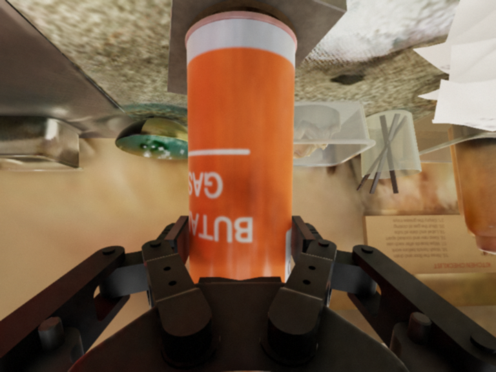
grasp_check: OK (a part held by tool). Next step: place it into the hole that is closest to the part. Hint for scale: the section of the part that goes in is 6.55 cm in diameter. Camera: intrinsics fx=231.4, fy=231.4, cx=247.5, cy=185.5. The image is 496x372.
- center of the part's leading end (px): [241, 47]
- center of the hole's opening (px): [242, 50]
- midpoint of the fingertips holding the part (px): [240, 229]
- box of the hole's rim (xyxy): [192, 6, 291, 79]
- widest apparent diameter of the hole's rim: 99 px
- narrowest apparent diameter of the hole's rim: 73 px
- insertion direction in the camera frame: [-0.01, -0.99, 0.14]
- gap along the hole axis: 12.1 mm
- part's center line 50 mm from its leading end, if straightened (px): [242, 126]
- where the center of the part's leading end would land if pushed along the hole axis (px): [241, 29]
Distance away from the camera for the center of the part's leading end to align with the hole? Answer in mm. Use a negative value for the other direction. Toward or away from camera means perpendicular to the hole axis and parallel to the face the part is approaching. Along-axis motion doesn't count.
+17.9
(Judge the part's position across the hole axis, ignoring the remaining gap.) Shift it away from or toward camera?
Away
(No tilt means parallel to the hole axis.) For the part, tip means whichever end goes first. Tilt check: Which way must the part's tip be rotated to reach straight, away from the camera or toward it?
The tip must be rotated 12° away from the camera.
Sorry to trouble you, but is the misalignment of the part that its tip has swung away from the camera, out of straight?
No
